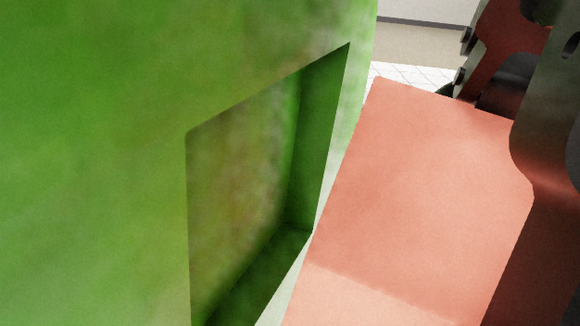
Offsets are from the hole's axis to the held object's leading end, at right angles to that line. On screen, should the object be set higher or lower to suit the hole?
higher
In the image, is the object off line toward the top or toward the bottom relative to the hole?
Toward the bottom
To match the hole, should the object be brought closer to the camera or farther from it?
Closer
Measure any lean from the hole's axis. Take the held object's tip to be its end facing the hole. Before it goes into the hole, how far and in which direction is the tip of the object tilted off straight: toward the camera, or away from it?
9° toward the camera
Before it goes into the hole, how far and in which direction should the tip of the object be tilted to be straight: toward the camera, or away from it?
9° away from the camera
